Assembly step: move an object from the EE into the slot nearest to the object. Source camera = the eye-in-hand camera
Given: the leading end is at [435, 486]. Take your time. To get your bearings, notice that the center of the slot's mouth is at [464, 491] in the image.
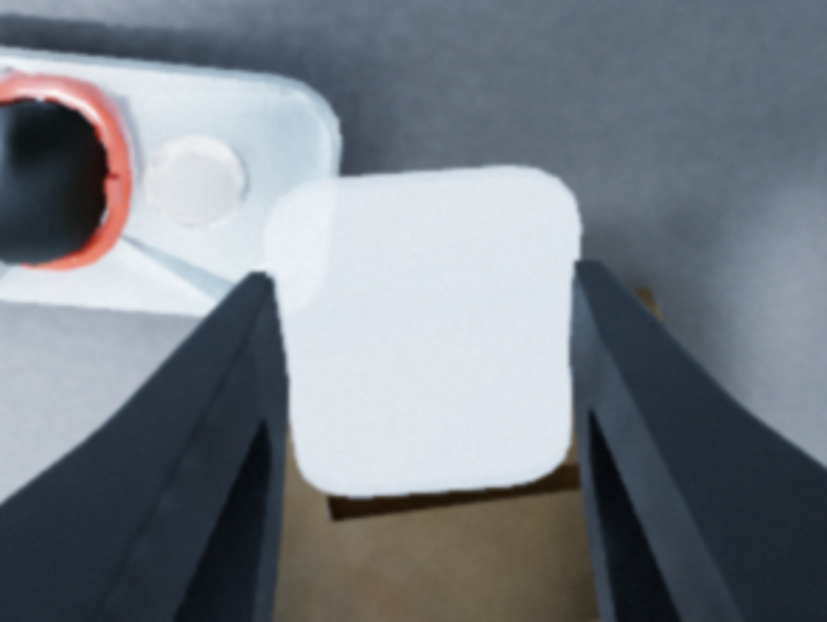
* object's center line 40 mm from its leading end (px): [421, 232]
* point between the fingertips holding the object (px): [426, 310]
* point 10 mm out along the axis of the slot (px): [454, 428]
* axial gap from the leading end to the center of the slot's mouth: 1.5 mm
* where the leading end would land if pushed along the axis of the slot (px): [437, 495]
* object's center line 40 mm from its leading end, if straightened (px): [382, 202]
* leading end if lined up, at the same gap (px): [463, 482]

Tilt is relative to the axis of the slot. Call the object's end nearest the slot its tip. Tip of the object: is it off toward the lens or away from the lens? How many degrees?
Away from the lens, 8°

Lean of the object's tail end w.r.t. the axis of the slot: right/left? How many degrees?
right, 5°

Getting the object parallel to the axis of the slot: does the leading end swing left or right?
right

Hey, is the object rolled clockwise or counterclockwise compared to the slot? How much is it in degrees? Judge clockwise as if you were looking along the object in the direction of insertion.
counterclockwise, 1°

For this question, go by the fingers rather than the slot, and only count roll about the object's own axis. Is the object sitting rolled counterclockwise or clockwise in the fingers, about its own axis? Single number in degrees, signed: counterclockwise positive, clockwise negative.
3
